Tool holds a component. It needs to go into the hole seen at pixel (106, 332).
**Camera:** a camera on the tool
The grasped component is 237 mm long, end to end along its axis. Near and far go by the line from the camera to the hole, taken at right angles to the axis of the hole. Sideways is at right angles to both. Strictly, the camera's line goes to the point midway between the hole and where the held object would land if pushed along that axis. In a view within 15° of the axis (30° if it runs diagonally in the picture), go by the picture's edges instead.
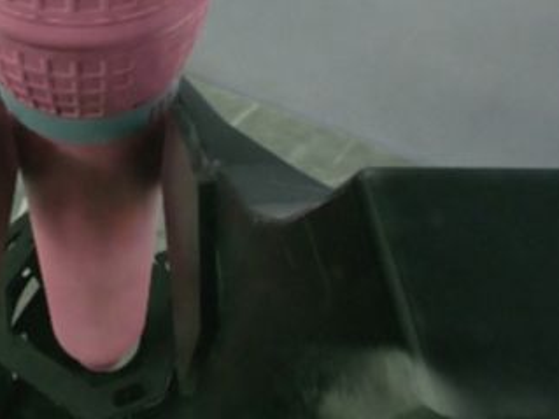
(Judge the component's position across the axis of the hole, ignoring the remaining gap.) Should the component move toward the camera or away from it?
away
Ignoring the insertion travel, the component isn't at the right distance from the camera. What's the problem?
It's too close to the camera.
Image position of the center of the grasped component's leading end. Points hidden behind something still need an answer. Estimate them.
(100, 348)
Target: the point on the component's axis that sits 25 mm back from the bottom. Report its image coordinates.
(99, 325)
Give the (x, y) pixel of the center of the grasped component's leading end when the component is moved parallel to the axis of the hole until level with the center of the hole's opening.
(108, 367)
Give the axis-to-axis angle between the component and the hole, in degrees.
8
